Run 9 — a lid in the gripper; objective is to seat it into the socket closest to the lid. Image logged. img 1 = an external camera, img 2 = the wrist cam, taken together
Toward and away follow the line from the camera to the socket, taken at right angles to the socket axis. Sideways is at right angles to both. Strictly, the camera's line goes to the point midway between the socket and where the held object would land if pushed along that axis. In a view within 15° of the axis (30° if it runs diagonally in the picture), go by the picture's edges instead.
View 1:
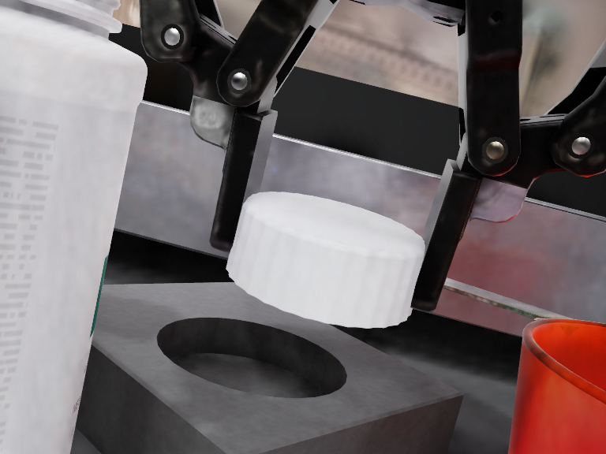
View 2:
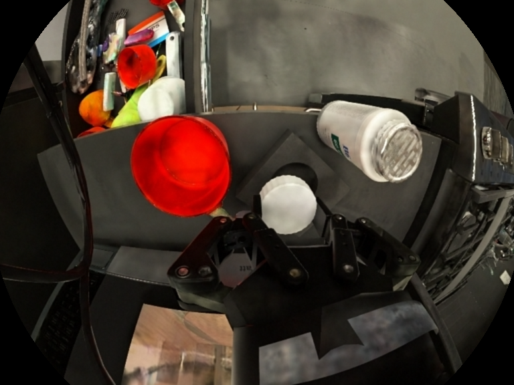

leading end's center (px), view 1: x=318, y=285
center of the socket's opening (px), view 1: x=253, y=352
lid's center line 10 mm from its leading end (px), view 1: x=327, y=251
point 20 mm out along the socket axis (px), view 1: x=269, y=283
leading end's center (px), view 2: x=285, y=201
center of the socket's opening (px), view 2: x=294, y=186
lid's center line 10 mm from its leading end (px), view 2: x=287, y=206
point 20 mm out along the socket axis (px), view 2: x=298, y=196
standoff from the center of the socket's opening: 22 mm
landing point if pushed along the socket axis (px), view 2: x=281, y=189
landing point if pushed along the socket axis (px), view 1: x=300, y=359
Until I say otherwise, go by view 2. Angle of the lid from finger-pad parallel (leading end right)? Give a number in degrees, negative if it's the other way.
-1
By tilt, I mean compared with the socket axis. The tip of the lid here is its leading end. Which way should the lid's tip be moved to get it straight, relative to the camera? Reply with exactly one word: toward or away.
toward
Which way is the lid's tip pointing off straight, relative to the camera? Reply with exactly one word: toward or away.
away
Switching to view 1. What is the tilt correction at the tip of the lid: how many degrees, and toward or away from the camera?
5° toward the camera
